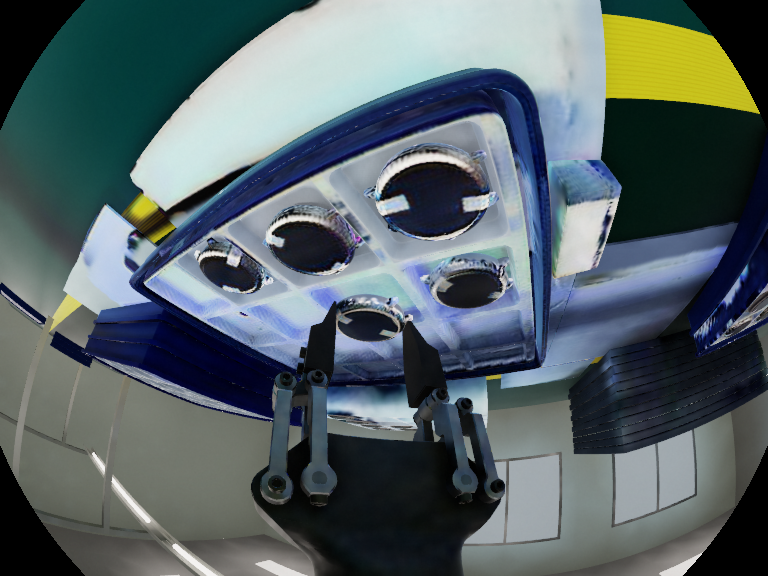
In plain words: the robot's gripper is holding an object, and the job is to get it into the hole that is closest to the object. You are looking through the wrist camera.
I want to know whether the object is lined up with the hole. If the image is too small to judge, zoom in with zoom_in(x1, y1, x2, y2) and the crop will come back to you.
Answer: zoom_in(270, 210, 480, 420)
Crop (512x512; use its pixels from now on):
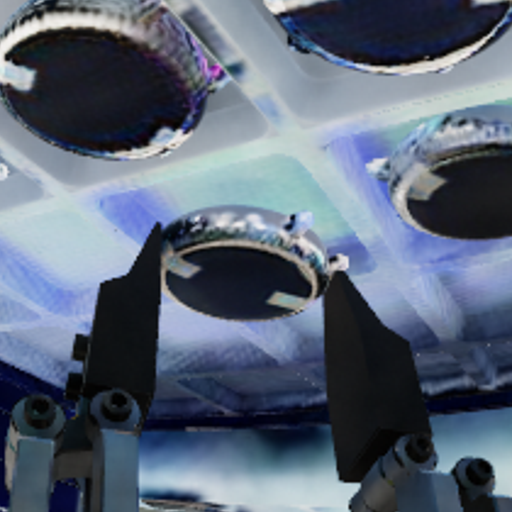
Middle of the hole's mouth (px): (241, 239)
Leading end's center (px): (242, 247)
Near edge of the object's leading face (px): (247, 199)
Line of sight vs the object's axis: 57°
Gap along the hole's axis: 2.2 mm
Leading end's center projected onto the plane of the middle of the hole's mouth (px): (242, 239)
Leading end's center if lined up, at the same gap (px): (240, 246)
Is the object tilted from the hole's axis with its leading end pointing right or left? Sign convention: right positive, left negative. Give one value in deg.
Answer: -1
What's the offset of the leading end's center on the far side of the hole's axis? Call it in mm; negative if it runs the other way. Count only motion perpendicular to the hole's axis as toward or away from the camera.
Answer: 0.0
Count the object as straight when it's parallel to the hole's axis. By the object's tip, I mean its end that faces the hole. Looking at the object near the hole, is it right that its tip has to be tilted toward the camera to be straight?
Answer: Yes
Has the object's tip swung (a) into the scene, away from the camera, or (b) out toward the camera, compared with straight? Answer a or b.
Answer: a
